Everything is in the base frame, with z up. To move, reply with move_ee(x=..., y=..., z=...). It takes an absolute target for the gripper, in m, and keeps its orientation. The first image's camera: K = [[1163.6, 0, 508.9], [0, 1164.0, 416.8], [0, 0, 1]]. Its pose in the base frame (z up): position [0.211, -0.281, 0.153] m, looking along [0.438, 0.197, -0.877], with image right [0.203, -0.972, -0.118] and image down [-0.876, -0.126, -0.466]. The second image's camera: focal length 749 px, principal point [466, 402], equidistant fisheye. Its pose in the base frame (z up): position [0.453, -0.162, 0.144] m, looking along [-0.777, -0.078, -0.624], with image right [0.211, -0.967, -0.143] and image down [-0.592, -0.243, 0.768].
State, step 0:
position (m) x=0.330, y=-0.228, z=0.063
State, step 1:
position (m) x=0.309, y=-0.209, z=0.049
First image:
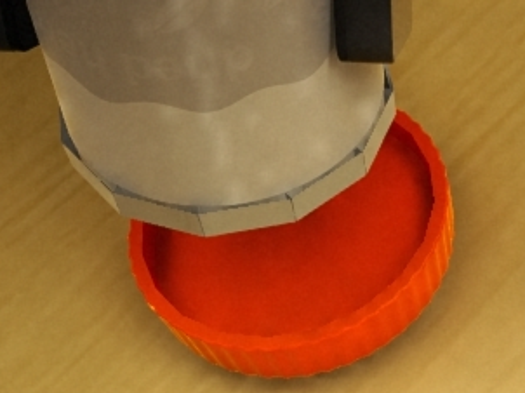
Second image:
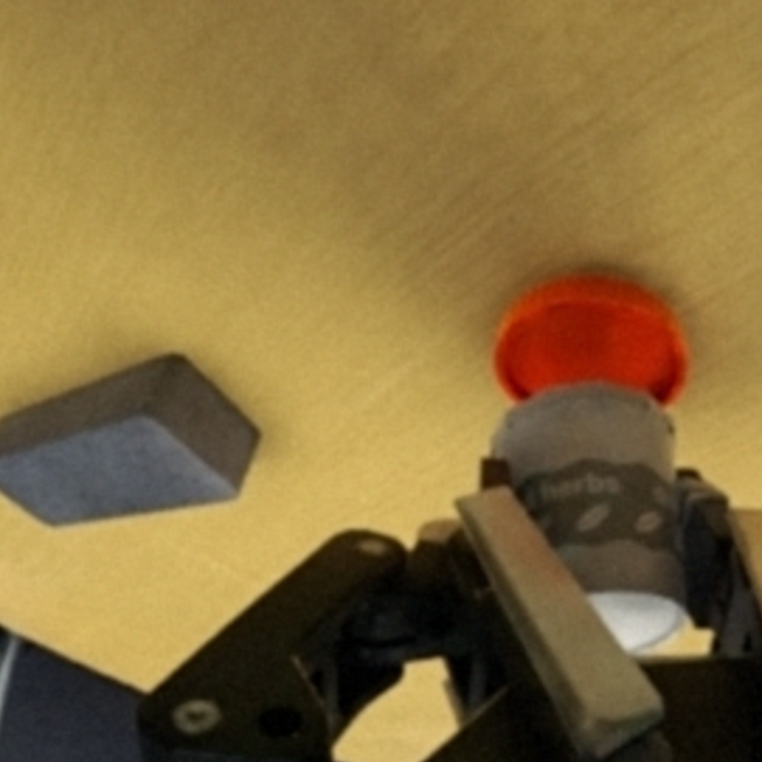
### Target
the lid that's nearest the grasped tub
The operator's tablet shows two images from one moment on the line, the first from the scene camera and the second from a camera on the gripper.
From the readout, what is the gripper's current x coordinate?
0.309
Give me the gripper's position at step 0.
x=0.330, y=-0.228, z=0.063
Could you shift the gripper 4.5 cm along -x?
move_ee(x=0.264, y=-0.209, z=0.049)
